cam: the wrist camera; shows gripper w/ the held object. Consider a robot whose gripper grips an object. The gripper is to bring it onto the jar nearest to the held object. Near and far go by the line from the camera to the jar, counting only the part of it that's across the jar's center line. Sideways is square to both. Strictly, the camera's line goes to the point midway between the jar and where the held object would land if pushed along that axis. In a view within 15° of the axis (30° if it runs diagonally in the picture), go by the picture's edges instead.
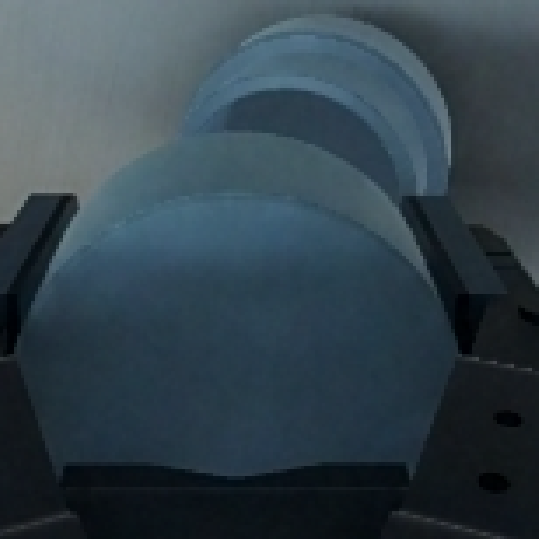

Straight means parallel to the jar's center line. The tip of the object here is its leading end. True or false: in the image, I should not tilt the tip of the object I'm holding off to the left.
True
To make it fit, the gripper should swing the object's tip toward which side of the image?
Right
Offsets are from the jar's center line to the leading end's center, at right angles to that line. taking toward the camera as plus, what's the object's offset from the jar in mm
-5.2 mm
